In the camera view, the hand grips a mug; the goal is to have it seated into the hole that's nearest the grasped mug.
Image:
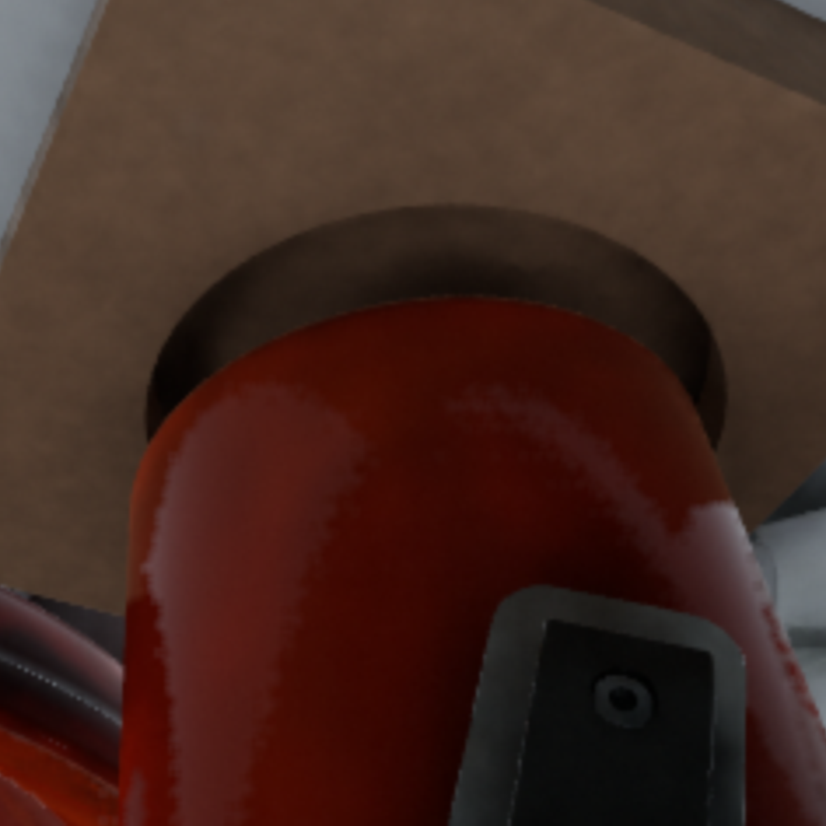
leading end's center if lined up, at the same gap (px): (439, 471)
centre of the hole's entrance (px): (436, 433)
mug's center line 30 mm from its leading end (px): (451, 677)
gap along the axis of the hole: 7.2 mm
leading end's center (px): (417, 479)
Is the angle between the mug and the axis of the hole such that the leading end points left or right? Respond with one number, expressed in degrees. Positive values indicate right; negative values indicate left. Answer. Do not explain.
-5
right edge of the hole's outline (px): (725, 413)
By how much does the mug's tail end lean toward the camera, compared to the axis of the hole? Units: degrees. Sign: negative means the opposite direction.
-5
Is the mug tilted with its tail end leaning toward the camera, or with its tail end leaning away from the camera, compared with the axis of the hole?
away
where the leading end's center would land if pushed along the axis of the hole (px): (414, 441)
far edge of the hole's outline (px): (447, 606)
